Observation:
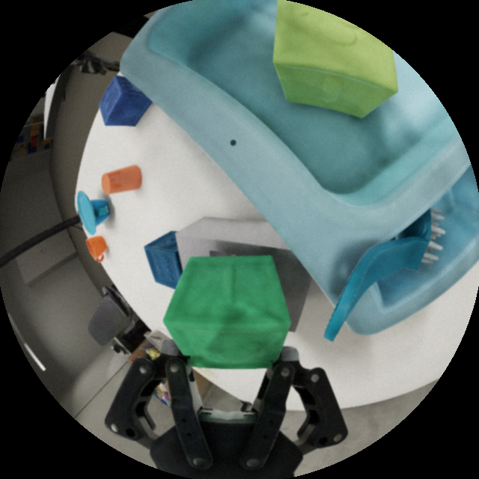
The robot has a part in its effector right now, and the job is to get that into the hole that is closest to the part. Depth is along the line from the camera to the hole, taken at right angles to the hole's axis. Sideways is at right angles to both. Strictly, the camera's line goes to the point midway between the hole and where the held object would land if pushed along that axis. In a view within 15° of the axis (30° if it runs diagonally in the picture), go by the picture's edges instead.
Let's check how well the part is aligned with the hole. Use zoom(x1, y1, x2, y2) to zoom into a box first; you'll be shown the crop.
zoom(120, 180, 330, 390)
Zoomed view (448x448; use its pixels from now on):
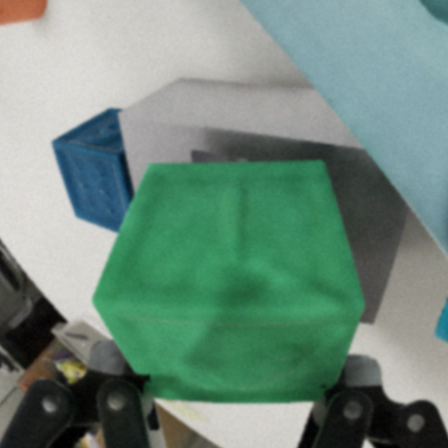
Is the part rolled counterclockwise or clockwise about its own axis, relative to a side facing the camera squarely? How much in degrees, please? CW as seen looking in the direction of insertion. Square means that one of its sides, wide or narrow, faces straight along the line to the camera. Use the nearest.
5 degrees counterclockwise
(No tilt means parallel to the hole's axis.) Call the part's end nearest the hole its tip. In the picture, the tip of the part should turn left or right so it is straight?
right
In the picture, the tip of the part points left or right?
left
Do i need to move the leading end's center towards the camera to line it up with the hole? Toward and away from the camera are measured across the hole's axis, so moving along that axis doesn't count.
no
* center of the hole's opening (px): (256, 218)
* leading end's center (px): (239, 226)
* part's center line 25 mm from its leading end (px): (236, 283)
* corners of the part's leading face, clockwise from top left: (147, 160), (325, 157), (313, 273), (175, 274)
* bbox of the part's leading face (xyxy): [147, 157, 325, 274]
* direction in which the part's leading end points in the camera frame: [0.00, -0.45, 0.89]
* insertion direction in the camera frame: [0.36, -0.40, 0.84]
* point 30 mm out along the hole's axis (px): (226, 268)
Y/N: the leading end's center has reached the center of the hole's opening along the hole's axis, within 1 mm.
no
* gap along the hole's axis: 21.1 mm
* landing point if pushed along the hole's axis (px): (261, 192)
